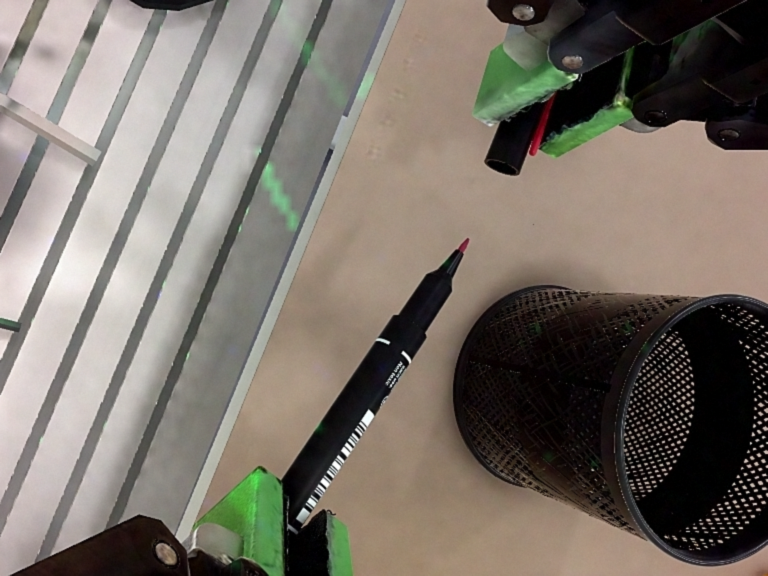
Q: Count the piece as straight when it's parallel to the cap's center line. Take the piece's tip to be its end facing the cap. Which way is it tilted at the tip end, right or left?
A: right

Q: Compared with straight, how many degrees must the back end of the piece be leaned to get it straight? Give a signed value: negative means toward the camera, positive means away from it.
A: +13°

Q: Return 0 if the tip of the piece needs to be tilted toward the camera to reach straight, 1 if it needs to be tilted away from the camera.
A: 0

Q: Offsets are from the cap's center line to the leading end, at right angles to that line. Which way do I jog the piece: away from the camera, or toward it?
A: away

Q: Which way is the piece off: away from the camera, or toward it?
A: toward

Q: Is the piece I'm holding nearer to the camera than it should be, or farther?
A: It's nearer than it should be.

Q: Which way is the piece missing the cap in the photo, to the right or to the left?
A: It's missing it to the left.

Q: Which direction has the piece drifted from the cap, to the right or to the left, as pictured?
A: It has drifted to the left.

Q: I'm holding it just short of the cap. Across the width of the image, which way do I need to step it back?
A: To the right.
